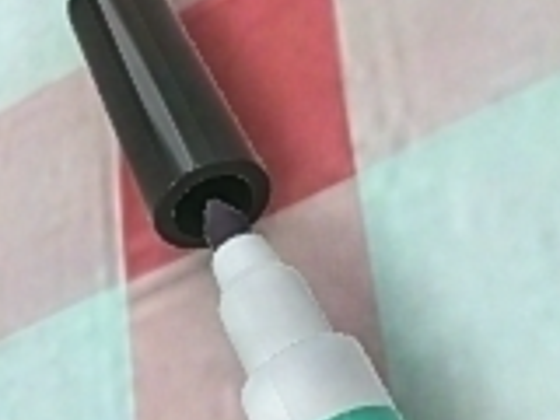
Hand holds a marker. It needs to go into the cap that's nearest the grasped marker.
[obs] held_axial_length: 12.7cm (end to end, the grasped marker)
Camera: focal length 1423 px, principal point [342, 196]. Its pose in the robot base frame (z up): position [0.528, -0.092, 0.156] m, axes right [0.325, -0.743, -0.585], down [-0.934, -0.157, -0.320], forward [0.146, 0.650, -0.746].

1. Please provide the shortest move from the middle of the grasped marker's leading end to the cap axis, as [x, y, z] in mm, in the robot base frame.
[-3.5, 2.7, -8.7]
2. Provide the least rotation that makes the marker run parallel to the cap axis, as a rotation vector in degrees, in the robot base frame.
[-3, 3, 1]
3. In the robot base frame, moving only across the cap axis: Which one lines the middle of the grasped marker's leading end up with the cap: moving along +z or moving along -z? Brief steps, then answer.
Move right ≈ -0.1 mm, along [0.71, -0.54, -0.45]
Move to the far side ≈ 9.8 mm, along [-0.35, 0.27, -0.89]
z: -0.1 × -0.45 + 9.8 × -0.89 = -8.7 mm
Answer: -z
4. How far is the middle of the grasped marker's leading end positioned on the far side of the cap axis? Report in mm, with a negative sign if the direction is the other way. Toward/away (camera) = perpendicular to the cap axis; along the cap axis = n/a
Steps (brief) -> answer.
Leading end at [212, 201], cap at [213, 206]
Gap along the axis ≈ 7.2 mm
Pushed straight in, it lands at [192, 161]
Its miss has a component of 50.0 px to the near side
Scale that way ≈ 5.1 px/mm
Offset = 50.0 / 5.1 = 9.8 mm
Answer: -9.8
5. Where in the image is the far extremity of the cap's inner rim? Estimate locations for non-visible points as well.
[225, 230]
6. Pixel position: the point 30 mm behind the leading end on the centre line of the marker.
[314, 400]
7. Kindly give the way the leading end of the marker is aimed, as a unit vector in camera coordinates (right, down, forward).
[-0.43, -0.72, 0.54]
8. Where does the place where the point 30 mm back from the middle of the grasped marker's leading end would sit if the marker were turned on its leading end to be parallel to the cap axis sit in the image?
[306, 394]
